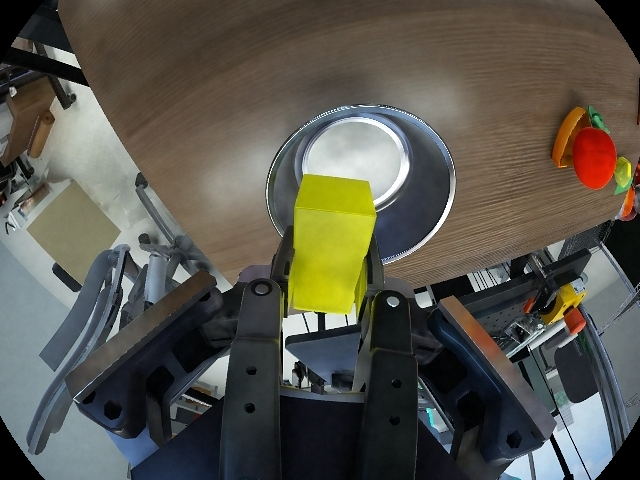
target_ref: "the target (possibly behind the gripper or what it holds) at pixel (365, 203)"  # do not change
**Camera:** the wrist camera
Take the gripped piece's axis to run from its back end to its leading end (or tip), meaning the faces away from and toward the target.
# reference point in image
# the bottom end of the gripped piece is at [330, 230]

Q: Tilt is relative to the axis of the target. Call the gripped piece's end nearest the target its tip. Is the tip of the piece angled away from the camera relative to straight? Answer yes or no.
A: yes

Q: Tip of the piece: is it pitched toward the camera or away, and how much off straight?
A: Away, 6°

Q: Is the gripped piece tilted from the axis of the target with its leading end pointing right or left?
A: Right

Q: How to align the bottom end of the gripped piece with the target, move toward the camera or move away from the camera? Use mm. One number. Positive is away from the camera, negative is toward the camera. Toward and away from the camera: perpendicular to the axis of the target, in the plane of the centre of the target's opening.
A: 6.2

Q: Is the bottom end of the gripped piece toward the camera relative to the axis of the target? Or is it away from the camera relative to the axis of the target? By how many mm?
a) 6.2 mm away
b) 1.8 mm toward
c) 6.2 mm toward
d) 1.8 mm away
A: c

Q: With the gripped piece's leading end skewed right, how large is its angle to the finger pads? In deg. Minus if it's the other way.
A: 0
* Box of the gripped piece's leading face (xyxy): [299, 172, 369, 274]
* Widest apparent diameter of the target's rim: 184 px
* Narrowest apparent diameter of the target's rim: 155 px
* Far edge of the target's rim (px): [372, 265]
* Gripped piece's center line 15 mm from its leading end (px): [328, 249]
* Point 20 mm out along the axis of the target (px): [371, 225]
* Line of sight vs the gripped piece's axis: 36°
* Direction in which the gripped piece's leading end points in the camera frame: [0.07, -0.61, 0.79]
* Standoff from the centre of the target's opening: 25.3 mm
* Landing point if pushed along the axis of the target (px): [327, 201]
